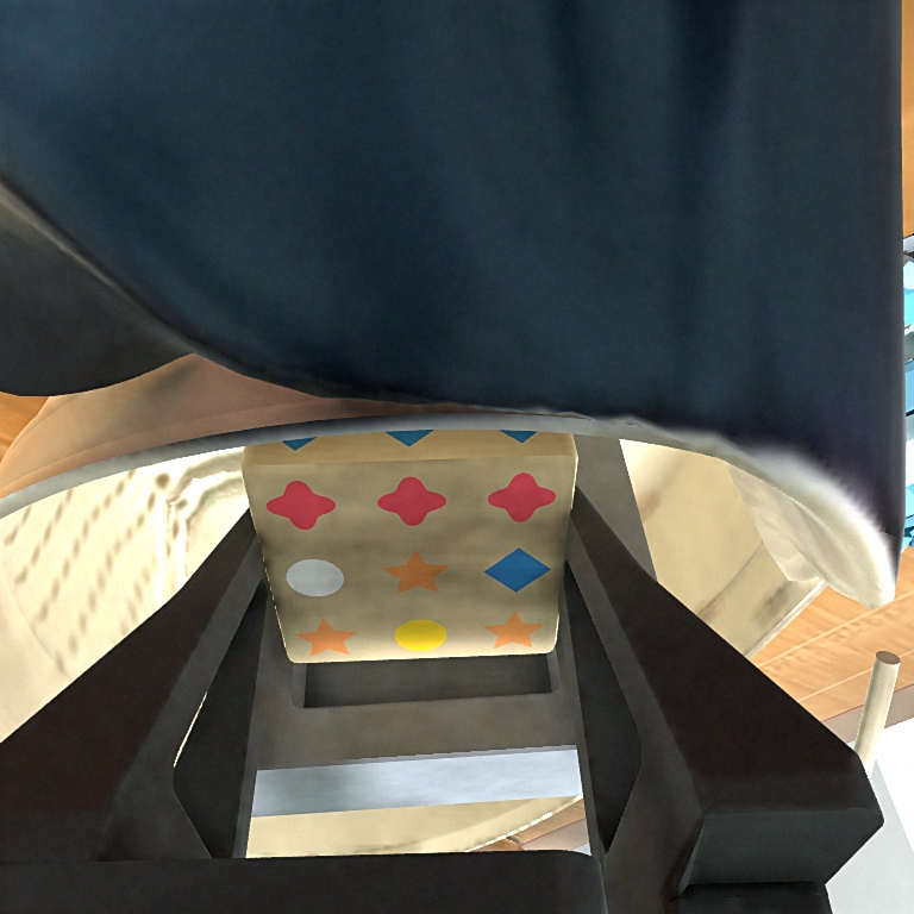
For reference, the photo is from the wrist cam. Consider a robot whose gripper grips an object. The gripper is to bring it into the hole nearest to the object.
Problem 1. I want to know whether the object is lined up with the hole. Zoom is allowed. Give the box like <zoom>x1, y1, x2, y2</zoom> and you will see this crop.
<zoom>110, 300, 670, 860</zoom>
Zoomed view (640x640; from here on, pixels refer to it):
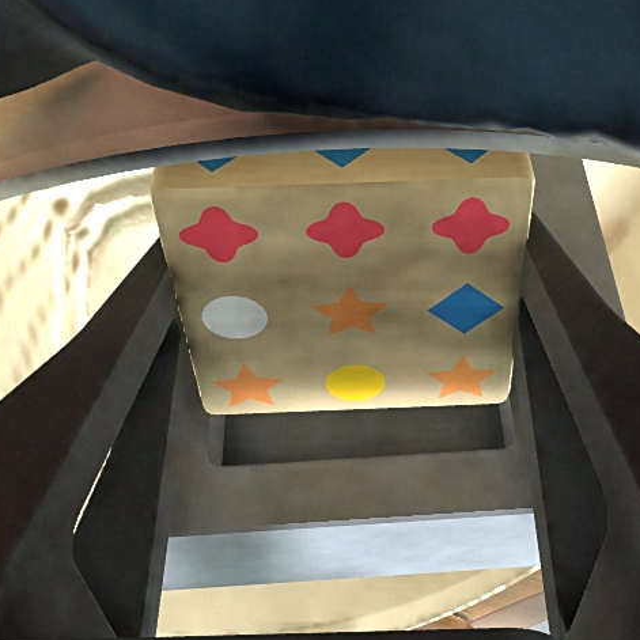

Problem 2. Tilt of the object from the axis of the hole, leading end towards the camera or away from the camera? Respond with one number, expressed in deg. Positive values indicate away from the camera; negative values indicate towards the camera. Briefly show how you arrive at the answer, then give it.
If it were straight, the object would be seen about 35° from end-on
It's seen about 42° from end-on
Its rear end leans 42 - 35 = 7° away from the camera, so its leading end points towards the camera
Answer: -7

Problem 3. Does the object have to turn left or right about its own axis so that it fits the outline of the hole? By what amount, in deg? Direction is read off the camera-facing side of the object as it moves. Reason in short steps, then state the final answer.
Across its leading end, its midline runs from (220, 303) to (490, 293)
Matched to the hole, that would run from (220, 305) to (490, 291)
So it's rolled about 1° left
Answer: 1° right

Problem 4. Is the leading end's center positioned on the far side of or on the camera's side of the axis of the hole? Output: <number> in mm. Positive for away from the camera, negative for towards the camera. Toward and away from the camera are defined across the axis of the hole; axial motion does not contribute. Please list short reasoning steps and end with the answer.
Leading end at (356, 298), hole at (357, 325)
Gap along the axis ≈ 5.3 mm
Pushed straight in, it lands at (357, 312)
Its miss has a component of 12.6 px away from the camera
Scale that way ≈ 4.07 px/mm
Offset = 12.6 / 4.07 = 3.1 mm
Answer: 3.1

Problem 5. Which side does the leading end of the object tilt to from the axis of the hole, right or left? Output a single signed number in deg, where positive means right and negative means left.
-1

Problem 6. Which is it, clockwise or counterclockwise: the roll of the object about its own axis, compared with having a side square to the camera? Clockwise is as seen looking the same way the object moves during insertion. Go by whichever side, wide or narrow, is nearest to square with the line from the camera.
clockwise

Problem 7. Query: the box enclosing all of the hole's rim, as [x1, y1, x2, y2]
[205, 210, 517, 467]

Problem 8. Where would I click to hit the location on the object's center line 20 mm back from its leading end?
(352, 227)

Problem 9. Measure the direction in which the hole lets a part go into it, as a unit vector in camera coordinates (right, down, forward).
[0.01, 0.67, 0.74]

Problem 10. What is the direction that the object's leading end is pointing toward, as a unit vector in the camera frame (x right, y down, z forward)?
[0.01, 0.75, 0.66]

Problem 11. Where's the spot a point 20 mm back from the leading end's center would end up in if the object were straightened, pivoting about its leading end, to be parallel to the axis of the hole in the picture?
(351, 237)
